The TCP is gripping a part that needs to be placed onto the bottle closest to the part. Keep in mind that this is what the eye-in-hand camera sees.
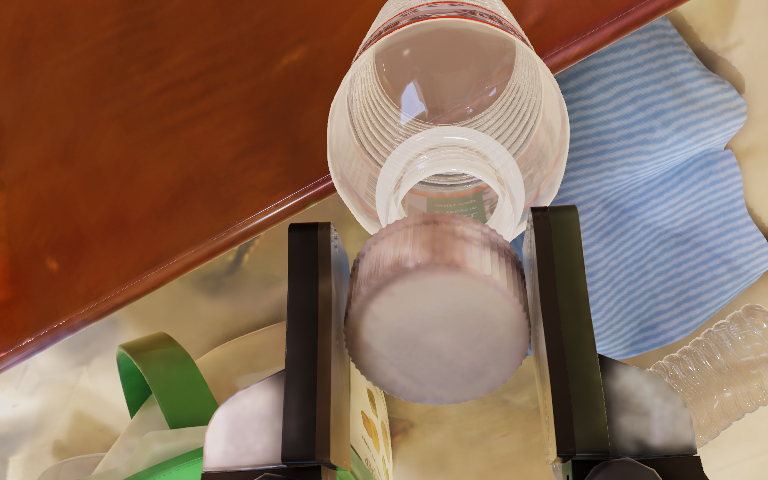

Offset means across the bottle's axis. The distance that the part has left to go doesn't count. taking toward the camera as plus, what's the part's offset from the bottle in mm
-2.7 mm
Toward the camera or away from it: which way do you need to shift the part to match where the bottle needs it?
Toward
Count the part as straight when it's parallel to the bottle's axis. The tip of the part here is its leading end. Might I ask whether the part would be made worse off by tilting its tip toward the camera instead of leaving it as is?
Yes
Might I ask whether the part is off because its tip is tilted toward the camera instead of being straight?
Yes
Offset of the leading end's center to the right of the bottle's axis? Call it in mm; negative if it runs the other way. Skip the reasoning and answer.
-2.9
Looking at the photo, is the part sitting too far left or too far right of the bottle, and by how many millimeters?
Too far left, 2.9 mm
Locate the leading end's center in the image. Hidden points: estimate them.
(436, 285)
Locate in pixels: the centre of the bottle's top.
(450, 224)
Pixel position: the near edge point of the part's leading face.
(433, 209)
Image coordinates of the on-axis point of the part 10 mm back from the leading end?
(436, 321)
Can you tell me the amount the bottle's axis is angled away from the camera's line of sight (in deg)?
22.5 deg
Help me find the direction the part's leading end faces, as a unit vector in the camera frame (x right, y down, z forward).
[0.06, -0.53, 0.85]
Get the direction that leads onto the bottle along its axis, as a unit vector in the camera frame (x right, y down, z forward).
[0.06, -0.40, 0.91]
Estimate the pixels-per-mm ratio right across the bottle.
5.0
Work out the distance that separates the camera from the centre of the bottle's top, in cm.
14.7 cm
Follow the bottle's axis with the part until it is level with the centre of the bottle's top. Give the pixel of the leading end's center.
(436, 236)
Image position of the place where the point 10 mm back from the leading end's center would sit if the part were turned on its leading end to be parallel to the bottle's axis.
(436, 313)
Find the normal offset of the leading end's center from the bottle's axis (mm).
4.0 mm
